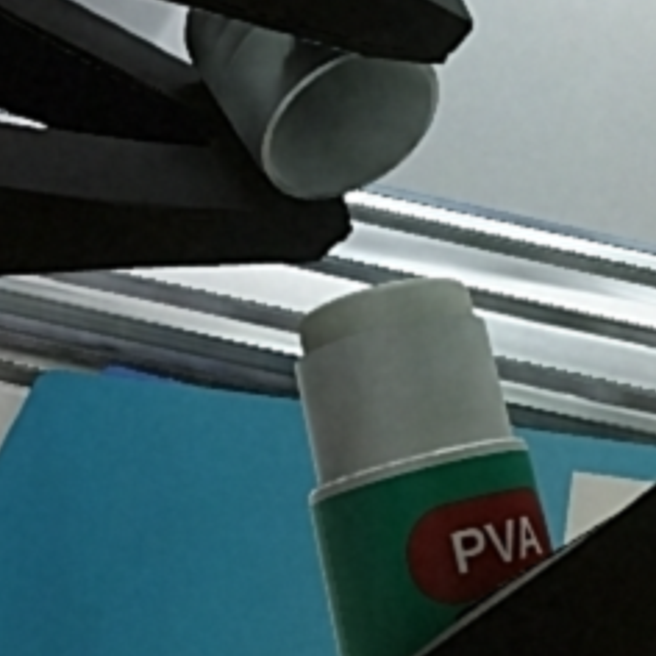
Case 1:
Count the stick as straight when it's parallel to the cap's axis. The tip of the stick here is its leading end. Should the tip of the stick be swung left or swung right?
It should be swung left.

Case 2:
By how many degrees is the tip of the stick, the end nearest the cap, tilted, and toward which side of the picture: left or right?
21° to the right

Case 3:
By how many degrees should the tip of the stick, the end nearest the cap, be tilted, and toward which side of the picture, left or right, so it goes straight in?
21° to the left

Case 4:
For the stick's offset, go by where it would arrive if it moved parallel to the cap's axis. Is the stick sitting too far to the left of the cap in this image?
Yes

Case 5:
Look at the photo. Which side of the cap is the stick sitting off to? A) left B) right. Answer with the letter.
A

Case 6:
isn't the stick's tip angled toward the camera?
yes
